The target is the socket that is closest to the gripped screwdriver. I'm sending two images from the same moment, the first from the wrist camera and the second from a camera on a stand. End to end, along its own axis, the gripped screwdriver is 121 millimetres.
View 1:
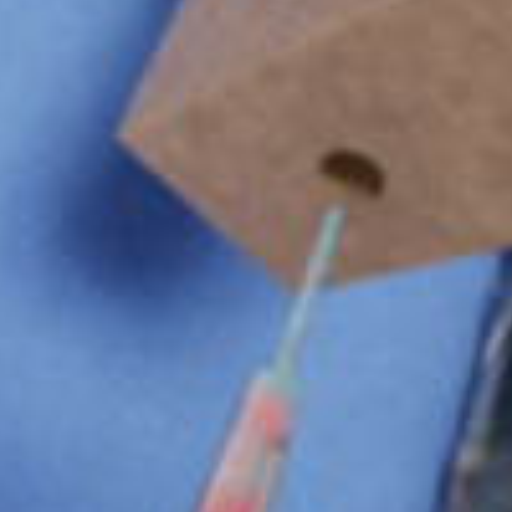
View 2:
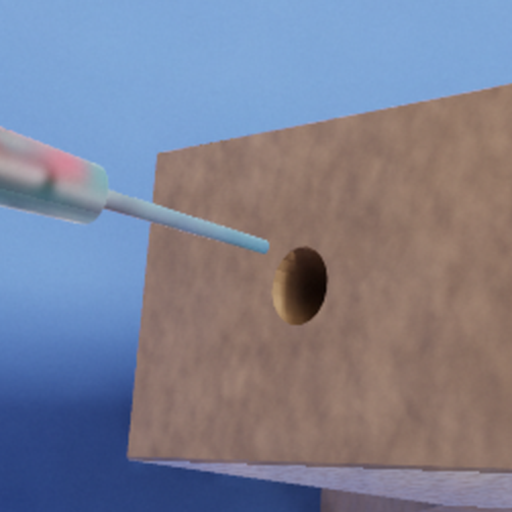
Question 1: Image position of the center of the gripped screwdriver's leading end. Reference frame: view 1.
(337, 211)
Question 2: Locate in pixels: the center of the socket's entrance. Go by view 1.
(352, 174)
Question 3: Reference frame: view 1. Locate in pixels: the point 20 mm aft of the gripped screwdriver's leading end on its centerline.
(273, 392)
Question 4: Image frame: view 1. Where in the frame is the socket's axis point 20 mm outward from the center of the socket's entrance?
(292, 343)
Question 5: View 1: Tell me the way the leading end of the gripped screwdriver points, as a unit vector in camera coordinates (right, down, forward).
[0.34, -0.86, 0.37]
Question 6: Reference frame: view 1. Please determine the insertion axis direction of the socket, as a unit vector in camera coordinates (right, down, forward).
[0.34, -0.87, 0.36]
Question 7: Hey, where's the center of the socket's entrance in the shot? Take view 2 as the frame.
(300, 285)
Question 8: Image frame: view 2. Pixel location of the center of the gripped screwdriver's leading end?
(264, 247)
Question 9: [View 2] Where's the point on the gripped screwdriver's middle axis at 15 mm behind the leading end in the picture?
(131, 207)
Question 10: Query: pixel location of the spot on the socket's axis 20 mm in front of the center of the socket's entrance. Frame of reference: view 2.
(128, 240)
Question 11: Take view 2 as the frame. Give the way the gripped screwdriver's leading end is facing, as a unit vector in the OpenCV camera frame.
[0.74, 0.23, 0.64]
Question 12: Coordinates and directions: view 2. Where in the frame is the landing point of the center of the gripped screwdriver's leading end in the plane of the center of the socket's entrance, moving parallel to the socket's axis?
(318, 262)
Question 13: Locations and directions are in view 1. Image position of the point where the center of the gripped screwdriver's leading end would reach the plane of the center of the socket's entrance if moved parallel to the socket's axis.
(356, 156)
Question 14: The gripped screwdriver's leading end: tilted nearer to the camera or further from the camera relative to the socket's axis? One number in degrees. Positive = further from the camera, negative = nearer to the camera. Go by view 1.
1
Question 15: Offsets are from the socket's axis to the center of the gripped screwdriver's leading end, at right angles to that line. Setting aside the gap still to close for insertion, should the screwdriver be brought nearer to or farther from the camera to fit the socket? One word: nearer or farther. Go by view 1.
farther
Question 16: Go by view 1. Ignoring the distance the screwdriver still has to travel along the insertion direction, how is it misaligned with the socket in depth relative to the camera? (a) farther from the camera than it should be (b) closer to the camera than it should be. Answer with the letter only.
b
